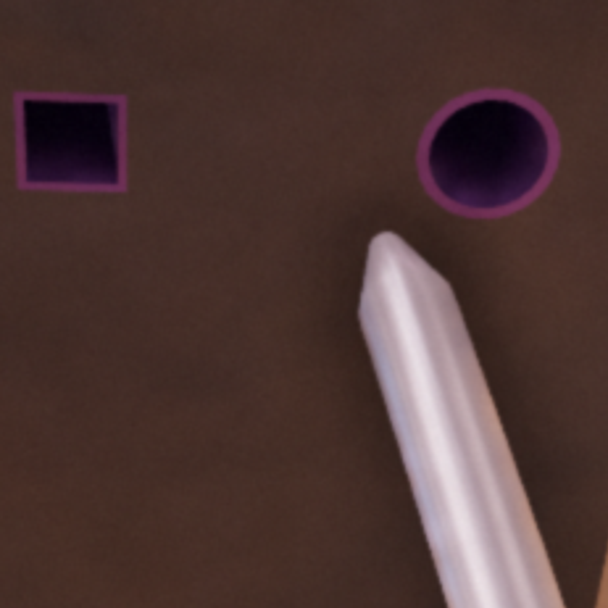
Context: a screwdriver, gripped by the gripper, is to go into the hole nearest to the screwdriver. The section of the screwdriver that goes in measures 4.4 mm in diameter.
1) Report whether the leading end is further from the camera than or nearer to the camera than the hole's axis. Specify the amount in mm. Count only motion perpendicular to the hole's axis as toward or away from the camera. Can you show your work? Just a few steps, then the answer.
Leading end at (386, 245), hole at (488, 155)
Gap along the axis ≈ 10.7 mm
Pushed straight in, it lands at (352, 130)
Its miss has a component of 66.7 px nearer to the camera
Scale that way ≈ 17.78 px/mm
Offset = 66.7 / 17.78 = 3.8 mm
Final answer: Nearer, 3.8 mm
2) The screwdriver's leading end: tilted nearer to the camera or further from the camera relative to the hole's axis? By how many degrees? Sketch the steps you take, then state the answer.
If it were straight, the screwdriver would be seen about 33° from end-on
It's seen about 40° from end-on
Its back end leans 40 - 33 = 7° further from the camera, so its leading end points nearer to the camera
Final answer: Nearer, 7 degrees
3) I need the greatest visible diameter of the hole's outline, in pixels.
122 px
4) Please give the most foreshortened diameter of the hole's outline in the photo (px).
106 px
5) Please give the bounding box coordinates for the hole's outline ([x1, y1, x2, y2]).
[428, 99, 548, 208]
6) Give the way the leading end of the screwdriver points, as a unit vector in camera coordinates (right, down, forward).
[-0.28, -0.76, 0.58]
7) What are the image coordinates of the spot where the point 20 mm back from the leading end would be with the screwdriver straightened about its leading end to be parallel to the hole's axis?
(465, 515)
